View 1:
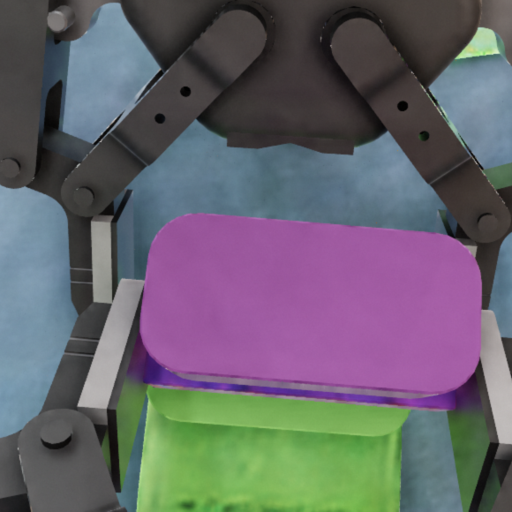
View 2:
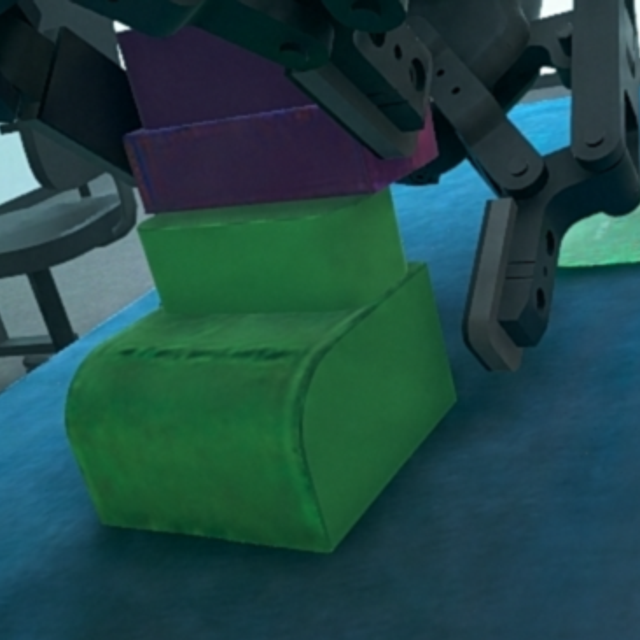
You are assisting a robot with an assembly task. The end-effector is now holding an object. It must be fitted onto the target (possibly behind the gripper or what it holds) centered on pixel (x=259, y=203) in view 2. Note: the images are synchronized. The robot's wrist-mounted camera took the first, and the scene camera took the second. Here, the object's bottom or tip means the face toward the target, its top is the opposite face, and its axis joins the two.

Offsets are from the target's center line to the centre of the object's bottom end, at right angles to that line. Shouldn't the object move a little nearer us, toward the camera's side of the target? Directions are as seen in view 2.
Yes
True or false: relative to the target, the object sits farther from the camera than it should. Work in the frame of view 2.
True
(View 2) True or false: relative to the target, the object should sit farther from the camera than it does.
False
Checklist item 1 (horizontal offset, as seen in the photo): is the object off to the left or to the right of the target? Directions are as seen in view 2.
Right
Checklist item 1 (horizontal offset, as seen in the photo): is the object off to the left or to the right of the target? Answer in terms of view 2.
Right
